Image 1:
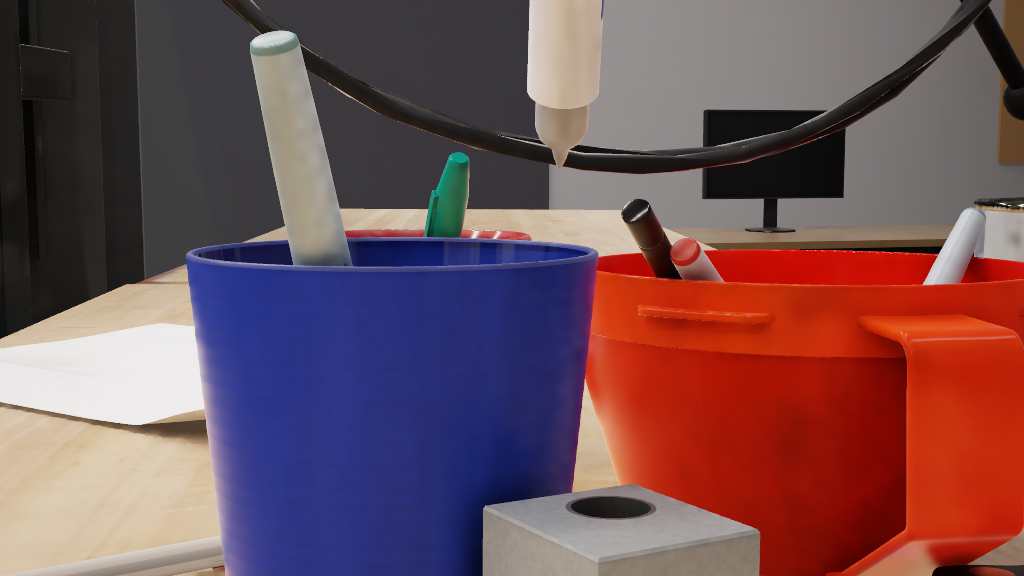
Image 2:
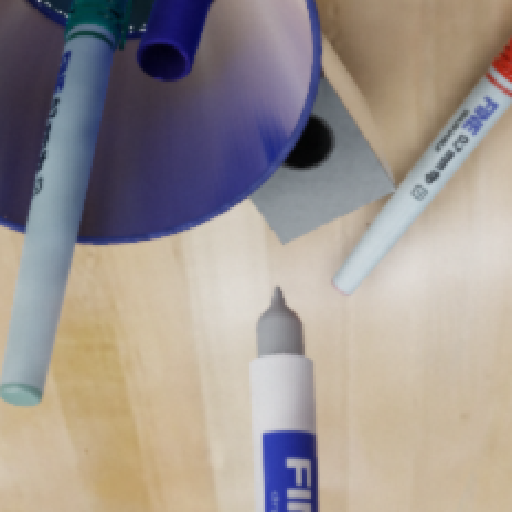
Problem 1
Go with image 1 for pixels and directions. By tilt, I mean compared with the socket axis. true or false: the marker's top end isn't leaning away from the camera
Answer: true
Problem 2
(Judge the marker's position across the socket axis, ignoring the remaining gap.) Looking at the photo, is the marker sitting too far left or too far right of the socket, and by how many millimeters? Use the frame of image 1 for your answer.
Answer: Too far left, 9 mm
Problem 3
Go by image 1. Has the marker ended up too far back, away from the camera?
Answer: No
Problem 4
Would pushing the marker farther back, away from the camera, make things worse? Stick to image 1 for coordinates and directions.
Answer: No
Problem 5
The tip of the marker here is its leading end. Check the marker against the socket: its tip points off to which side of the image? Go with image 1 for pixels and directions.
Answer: Left
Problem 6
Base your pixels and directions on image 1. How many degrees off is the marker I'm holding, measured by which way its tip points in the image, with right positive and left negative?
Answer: -2°
